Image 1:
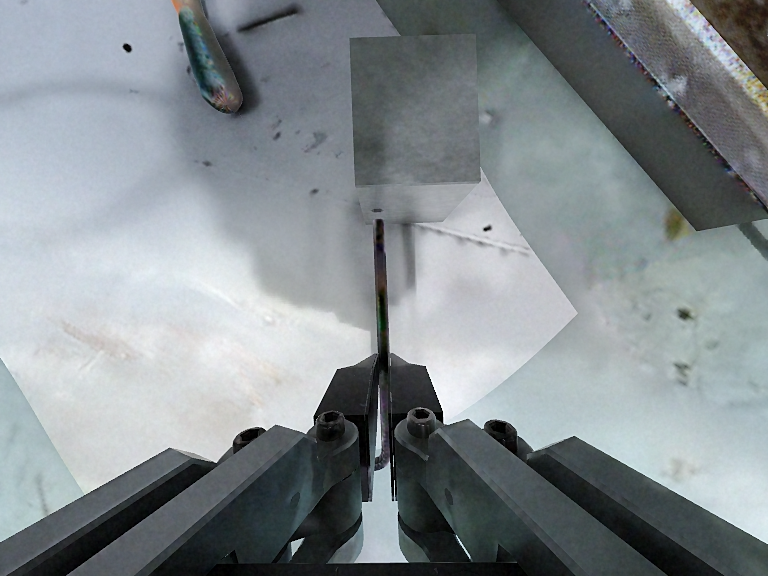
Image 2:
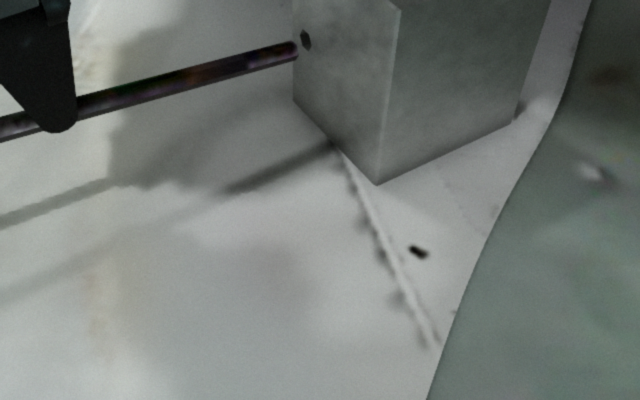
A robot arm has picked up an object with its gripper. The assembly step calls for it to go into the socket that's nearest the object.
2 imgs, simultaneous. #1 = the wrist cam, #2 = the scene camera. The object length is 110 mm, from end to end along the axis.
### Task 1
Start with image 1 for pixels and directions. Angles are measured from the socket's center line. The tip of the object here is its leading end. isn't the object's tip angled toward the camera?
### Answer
no

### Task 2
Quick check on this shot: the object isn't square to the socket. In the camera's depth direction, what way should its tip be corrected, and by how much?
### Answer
Toward the camera, 4°

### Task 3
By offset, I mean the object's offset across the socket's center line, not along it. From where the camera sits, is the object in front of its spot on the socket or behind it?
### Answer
behind

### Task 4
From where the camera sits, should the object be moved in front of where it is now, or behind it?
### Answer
in front
